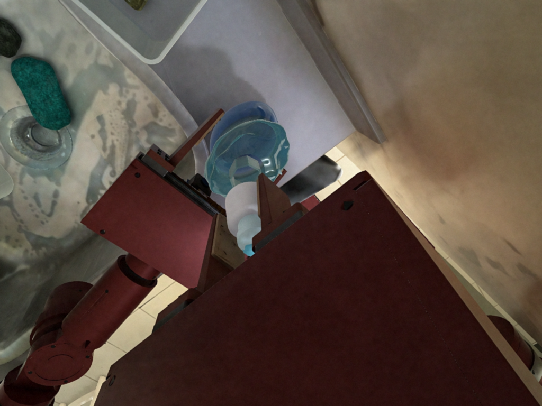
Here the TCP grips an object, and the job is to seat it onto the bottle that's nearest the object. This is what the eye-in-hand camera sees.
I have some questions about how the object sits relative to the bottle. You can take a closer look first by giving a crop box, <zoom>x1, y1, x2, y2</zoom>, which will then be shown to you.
<zoom>180, 140, 310, 270</zoom>
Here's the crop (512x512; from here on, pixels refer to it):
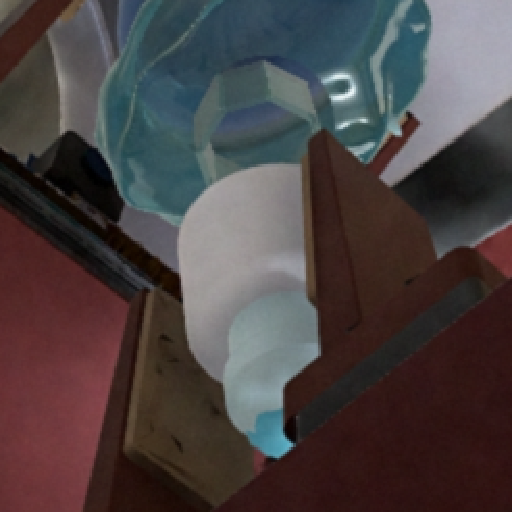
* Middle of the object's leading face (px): (273, 242)
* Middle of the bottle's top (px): (263, 157)
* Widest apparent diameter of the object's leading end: 189 px
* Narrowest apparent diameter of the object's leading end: 147 px
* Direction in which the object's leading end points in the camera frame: [-0.17, -0.62, 0.77]
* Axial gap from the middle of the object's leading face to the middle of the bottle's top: 3.68 cm
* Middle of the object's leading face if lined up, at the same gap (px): (276, 243)
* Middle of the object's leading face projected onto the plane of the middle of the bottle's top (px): (260, 156)
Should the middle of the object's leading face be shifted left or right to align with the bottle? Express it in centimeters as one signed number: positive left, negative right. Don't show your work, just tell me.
-0.04
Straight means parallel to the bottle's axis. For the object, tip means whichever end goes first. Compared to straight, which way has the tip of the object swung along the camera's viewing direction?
Toward the camera
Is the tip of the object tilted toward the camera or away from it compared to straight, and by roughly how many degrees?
Toward the camera, 12°
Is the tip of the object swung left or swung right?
It's swung left.
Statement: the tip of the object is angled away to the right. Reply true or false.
false
